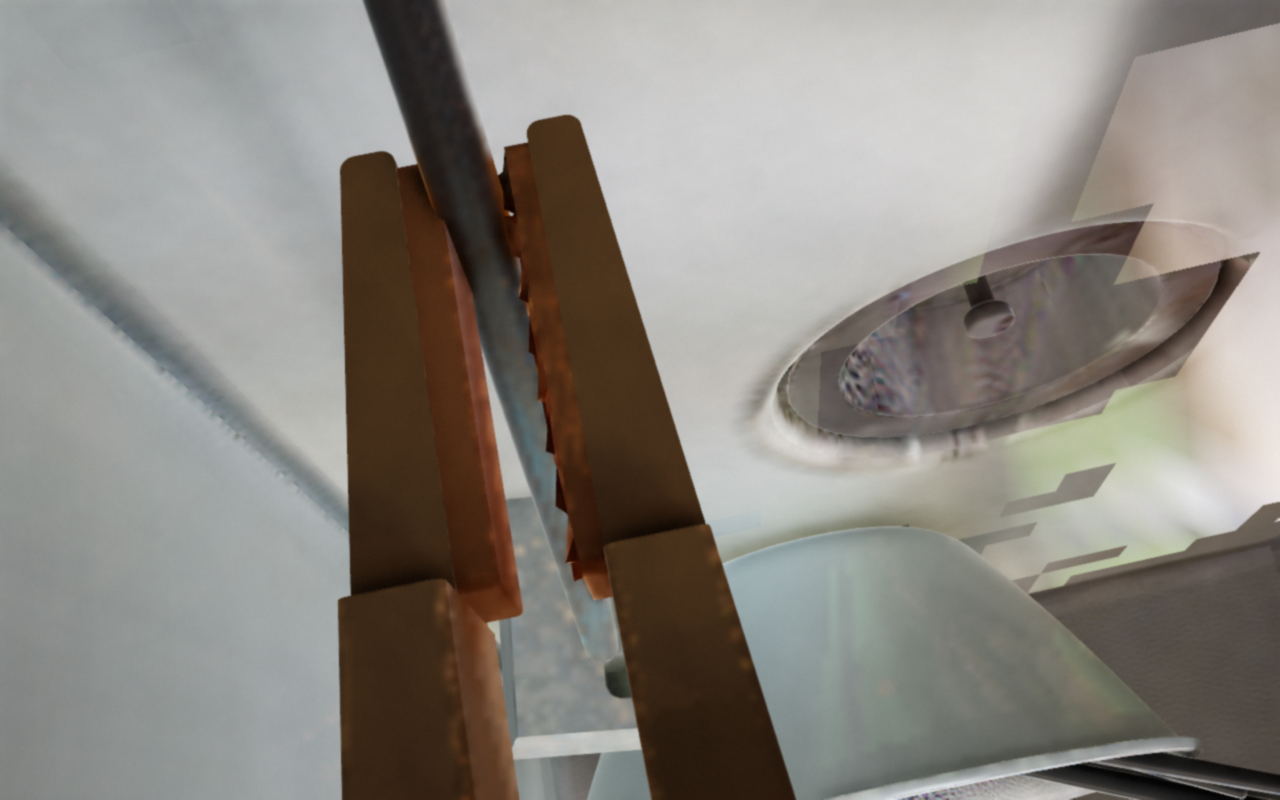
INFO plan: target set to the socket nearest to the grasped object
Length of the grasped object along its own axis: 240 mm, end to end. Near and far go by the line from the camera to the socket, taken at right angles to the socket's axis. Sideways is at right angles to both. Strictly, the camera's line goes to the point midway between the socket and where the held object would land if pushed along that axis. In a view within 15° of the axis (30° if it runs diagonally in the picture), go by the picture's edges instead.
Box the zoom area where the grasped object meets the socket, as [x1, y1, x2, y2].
[470, 530, 680, 740]
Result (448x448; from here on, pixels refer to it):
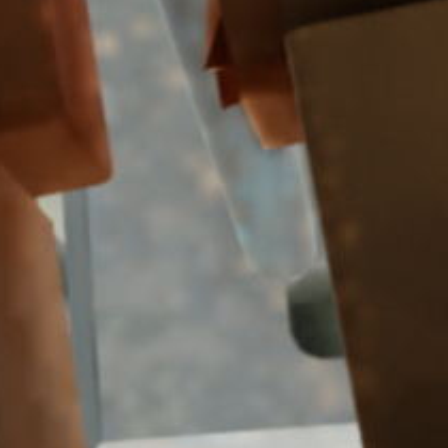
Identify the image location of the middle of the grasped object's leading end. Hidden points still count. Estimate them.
(280, 240)
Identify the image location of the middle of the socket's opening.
(333, 308)
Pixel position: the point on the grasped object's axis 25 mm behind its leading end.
(265, 190)
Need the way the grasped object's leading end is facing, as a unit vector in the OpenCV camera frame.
[0.03, 0.37, 0.93]
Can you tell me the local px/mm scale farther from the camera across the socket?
8.7
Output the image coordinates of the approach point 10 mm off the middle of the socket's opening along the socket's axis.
(348, 285)
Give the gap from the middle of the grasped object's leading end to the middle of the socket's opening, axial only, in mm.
22
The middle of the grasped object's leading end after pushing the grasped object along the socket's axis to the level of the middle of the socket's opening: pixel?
(252, 294)
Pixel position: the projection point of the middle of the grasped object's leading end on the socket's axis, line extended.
(367, 255)
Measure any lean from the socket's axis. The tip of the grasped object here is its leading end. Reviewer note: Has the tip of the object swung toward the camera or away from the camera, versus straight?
The tip has swung 10° away from the camera.
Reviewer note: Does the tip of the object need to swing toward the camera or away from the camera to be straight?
The tip needs to swing 10° toward the camera.
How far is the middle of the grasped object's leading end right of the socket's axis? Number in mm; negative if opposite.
-9
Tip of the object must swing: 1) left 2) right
1
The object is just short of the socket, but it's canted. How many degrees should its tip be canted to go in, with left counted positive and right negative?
+7°
